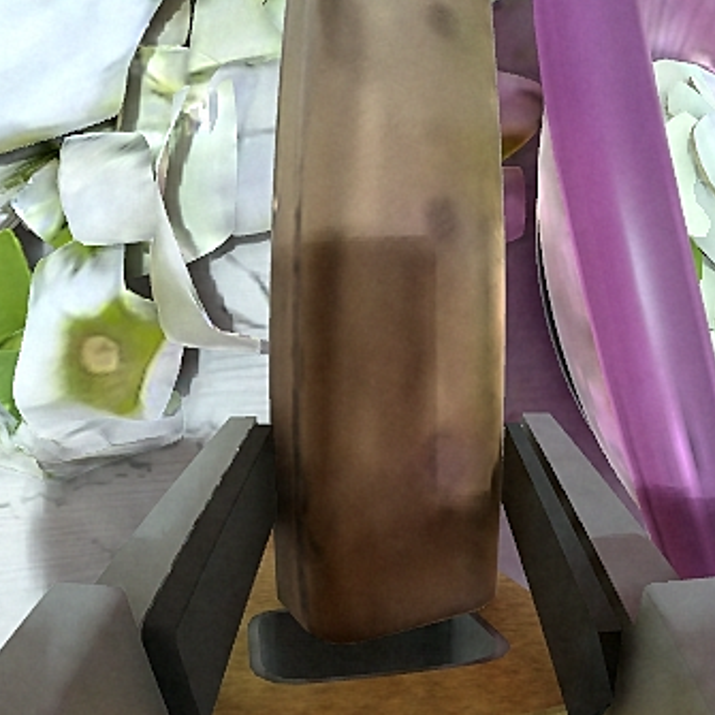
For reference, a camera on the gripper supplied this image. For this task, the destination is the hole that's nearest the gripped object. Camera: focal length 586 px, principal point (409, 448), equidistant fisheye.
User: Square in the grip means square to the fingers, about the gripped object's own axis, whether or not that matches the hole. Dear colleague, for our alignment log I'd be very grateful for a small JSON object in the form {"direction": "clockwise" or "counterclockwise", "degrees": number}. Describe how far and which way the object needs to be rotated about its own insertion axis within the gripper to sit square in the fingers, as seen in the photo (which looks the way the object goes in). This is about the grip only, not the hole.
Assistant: {"direction": "clockwise", "degrees": 29.9}
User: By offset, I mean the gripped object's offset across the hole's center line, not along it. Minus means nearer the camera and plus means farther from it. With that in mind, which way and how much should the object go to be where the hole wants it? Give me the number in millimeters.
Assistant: -9.4 mm
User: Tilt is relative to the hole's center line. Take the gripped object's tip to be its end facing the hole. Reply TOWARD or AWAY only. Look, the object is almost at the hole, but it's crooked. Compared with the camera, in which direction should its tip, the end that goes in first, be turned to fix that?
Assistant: TOWARD
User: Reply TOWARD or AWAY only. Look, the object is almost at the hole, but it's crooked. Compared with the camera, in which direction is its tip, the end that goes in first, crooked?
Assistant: AWAY
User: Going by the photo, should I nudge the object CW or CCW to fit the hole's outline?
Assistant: Nudge it 15.2° CW.
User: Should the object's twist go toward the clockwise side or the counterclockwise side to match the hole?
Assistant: clockwise
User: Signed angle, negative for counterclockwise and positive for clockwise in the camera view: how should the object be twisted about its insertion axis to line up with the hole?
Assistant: 15.2°
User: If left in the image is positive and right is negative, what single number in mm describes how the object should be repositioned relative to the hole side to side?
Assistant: +1.9 mm
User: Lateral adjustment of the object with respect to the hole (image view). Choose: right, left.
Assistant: Left
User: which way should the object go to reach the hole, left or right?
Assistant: left
